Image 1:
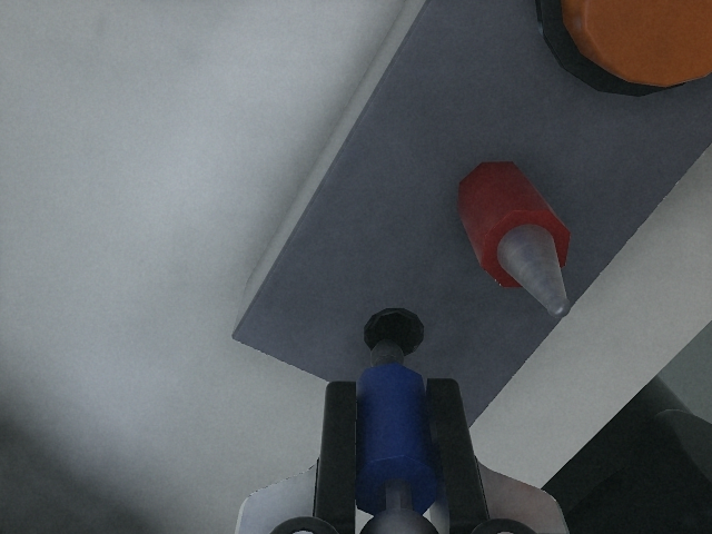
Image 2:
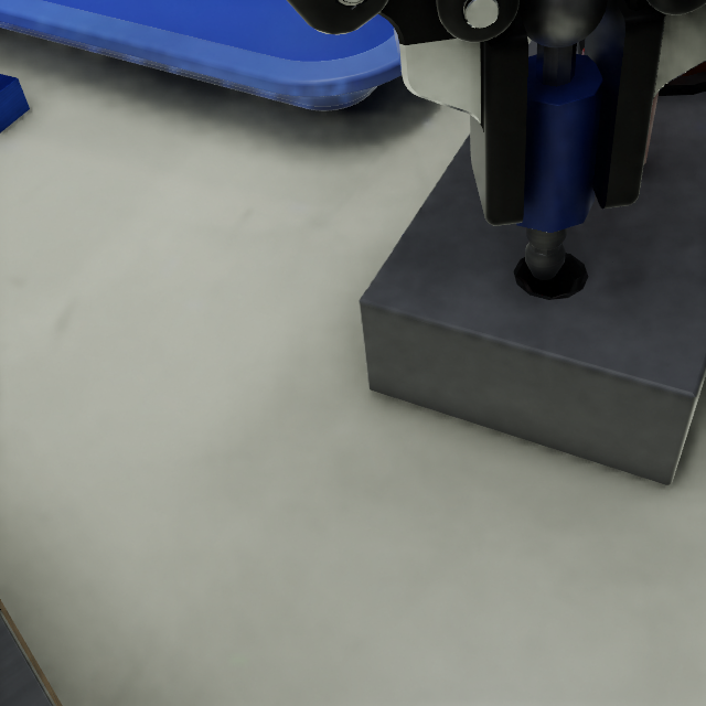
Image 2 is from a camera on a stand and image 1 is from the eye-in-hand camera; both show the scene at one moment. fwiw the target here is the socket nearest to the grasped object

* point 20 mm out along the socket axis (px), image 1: (400, 383)
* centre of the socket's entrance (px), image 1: (393, 333)
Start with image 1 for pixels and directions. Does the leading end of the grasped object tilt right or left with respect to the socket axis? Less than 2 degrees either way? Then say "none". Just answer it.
none
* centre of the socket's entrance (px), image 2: (550, 274)
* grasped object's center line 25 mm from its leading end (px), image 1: (390, 413)
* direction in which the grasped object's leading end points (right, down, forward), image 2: [0.11, 0.67, 0.74]
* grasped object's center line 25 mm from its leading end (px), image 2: (549, 175)
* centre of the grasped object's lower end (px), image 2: (544, 272)
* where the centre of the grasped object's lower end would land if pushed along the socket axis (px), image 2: (543, 282)
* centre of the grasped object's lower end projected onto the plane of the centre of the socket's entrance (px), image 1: (385, 340)
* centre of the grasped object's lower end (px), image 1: (386, 346)
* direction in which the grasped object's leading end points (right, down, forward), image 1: [0.01, -0.46, 0.89]
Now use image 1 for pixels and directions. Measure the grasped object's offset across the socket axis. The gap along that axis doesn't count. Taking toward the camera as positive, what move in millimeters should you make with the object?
1.9 mm
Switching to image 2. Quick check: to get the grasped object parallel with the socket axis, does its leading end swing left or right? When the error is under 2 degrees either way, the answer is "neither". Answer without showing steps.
neither
